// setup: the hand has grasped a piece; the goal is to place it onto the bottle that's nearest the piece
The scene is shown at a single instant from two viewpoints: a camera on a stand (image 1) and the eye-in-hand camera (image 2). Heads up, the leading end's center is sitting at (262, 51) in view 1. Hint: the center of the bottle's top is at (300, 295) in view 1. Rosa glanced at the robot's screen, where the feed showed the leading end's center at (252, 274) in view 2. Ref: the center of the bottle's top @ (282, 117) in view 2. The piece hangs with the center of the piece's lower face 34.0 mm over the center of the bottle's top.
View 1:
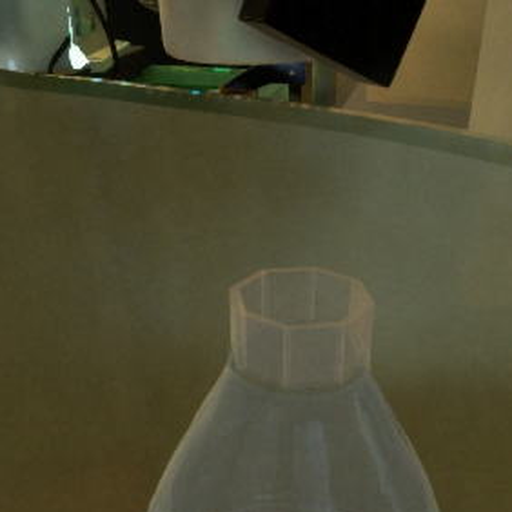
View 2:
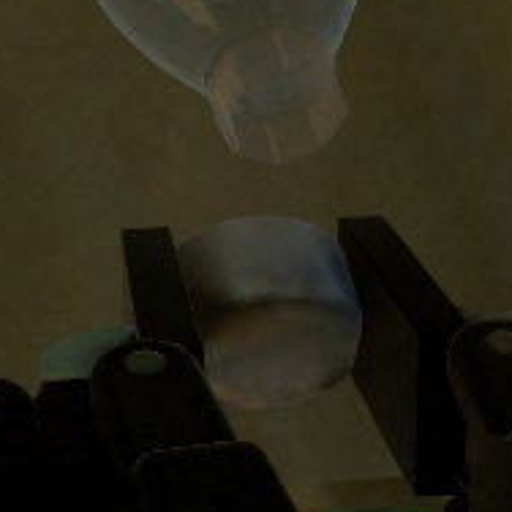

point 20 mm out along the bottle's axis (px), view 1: (304, 168)
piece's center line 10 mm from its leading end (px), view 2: (264, 331)
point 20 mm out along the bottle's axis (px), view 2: (309, 201)
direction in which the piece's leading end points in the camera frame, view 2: [-0.04, -0.63, 0.78]
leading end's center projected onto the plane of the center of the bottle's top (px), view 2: (213, 121)
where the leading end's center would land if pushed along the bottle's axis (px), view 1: (261, 268)
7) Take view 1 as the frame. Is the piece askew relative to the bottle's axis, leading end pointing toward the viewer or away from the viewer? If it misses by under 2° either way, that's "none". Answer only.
none
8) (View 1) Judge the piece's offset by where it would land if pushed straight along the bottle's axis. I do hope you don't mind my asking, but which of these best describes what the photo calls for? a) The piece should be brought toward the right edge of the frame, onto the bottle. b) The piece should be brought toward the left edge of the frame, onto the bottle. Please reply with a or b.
a
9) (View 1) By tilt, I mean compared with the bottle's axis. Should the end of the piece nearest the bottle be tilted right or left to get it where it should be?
left
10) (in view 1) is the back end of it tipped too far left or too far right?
left
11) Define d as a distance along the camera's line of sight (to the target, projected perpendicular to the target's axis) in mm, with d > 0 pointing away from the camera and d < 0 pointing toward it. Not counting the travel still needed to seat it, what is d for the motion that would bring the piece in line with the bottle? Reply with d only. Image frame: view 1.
-10
